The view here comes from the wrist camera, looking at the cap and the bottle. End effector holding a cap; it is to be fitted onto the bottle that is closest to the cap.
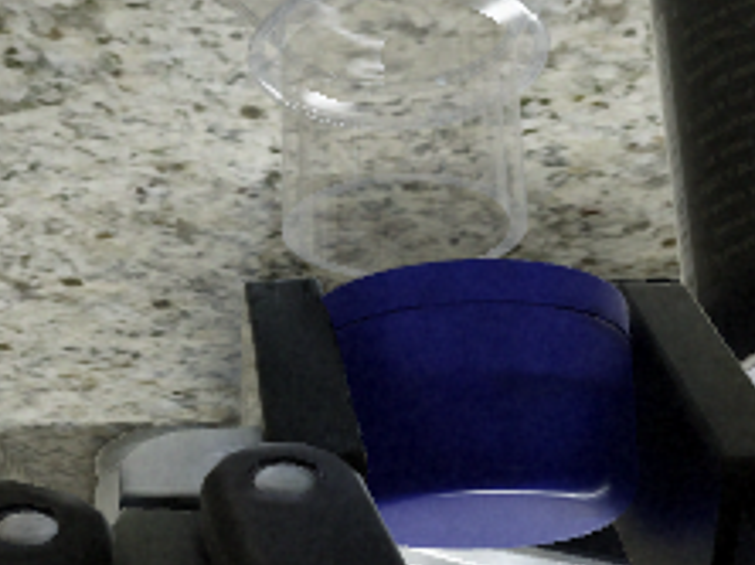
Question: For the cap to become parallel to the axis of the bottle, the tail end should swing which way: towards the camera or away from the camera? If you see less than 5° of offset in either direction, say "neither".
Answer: neither
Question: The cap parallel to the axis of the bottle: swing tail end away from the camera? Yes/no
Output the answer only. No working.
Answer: No
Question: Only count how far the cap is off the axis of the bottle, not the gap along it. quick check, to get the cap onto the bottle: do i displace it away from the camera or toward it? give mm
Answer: away from the camera, 10 mm
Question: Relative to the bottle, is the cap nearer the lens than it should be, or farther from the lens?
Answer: Nearer
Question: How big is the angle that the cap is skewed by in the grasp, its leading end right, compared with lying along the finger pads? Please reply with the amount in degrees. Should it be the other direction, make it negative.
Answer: 0.4
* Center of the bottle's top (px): [403, 229]
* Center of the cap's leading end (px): [463, 315]
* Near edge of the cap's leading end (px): [463, 257]
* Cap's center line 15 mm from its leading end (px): [473, 470]
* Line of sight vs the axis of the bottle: 64.2°
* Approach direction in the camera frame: [0.02, -0.90, 0.43]
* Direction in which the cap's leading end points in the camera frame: [0.01, -0.92, 0.38]
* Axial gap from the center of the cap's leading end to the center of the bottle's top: 14 mm
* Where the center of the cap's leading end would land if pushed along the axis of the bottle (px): [456, 183]
